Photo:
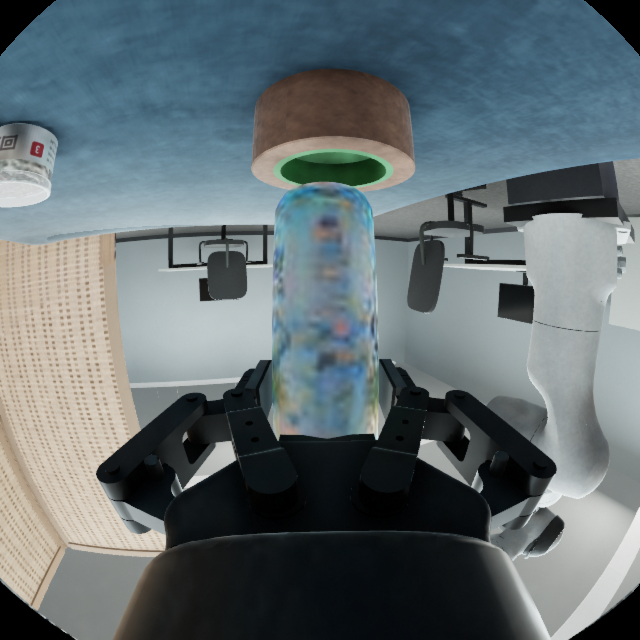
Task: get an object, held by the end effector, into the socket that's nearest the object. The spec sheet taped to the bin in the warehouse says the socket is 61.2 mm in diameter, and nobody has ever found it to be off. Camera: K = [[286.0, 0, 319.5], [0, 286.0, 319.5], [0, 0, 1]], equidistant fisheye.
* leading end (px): (323, 204)
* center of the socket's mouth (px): (333, 172)
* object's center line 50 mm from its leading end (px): (324, 288)
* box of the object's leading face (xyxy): [279, 180, 368, 222]
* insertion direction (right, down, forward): [0.00, -0.99, -0.17]
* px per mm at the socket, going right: 1.7
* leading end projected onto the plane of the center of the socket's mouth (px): (323, 173)

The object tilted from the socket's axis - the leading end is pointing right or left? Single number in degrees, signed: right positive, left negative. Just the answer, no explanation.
-1

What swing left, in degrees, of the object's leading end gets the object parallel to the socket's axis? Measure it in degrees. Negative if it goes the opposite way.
-1

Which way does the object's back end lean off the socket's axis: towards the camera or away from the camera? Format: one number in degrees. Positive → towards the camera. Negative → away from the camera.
15

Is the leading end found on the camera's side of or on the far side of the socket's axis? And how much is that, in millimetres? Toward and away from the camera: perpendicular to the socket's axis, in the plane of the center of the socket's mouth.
far side, 1.7 mm
